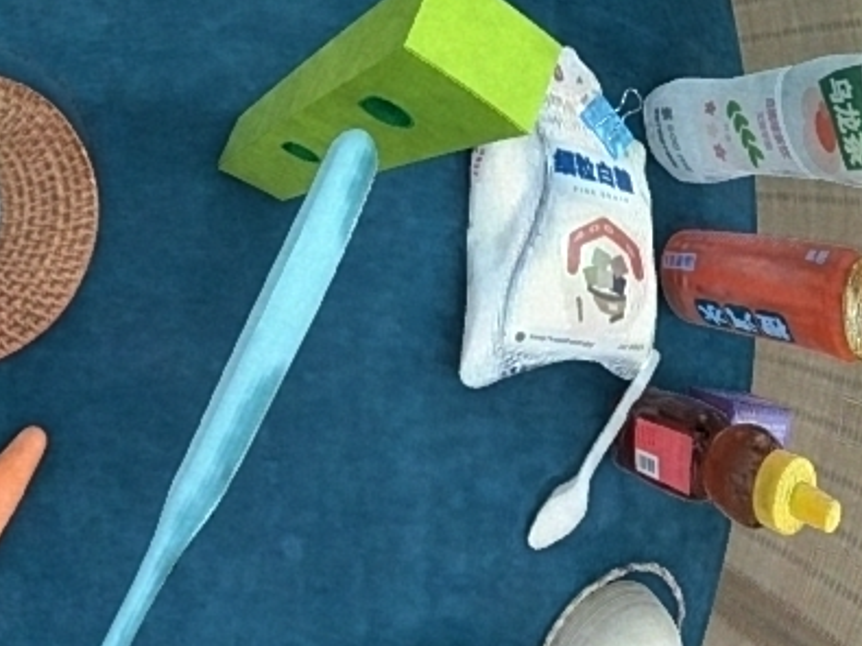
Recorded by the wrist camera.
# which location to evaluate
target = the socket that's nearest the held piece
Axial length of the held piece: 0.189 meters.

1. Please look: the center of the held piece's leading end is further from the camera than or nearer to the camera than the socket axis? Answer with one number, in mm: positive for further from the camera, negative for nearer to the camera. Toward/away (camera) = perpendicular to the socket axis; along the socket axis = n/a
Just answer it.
-7
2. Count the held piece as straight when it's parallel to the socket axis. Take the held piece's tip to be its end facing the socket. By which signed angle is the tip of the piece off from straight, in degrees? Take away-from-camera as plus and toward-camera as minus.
+22°
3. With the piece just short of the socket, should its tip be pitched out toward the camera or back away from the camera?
Out toward the camera
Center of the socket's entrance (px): (384, 111)
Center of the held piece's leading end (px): (360, 137)
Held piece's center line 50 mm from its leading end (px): (298, 275)
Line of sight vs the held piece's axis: 48°
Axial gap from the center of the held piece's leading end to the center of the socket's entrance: 14 mm
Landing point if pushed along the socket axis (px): (378, 97)
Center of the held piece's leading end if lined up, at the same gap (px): (367, 150)
